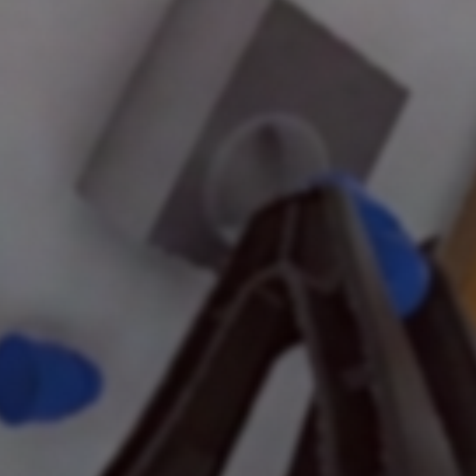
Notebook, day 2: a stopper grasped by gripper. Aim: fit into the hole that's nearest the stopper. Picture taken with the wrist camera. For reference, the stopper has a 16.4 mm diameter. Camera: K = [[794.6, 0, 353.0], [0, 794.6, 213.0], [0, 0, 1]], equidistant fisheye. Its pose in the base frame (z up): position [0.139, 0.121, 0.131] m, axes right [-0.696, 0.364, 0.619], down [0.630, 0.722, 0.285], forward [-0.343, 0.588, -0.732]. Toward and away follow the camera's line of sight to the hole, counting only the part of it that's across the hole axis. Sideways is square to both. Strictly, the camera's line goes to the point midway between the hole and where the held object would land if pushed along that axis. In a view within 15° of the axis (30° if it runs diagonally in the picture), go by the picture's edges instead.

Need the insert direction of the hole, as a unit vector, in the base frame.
[0.00, 0.00, -1.00]

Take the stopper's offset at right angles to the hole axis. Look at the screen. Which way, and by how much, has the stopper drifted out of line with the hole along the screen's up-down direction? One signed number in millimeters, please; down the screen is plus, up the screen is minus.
+2 mm

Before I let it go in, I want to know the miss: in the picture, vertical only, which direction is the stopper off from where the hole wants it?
Down

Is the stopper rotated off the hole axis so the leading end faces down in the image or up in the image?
Up

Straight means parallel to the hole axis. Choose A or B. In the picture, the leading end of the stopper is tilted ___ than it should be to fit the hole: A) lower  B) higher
B

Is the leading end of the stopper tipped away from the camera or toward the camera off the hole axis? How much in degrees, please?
Away, 1°

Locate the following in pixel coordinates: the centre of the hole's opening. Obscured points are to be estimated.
[269, 187]

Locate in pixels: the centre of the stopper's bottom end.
[322, 226]

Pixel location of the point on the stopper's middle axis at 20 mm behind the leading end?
[404, 293]

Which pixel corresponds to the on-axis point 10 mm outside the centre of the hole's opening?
[305, 204]

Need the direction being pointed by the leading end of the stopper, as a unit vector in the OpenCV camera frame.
[-0.54, -0.40, 0.74]

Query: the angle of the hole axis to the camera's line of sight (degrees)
37°

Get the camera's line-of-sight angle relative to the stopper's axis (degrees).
41°

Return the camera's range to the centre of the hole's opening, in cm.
12.5 cm

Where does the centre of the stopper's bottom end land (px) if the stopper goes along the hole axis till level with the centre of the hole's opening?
[265, 198]
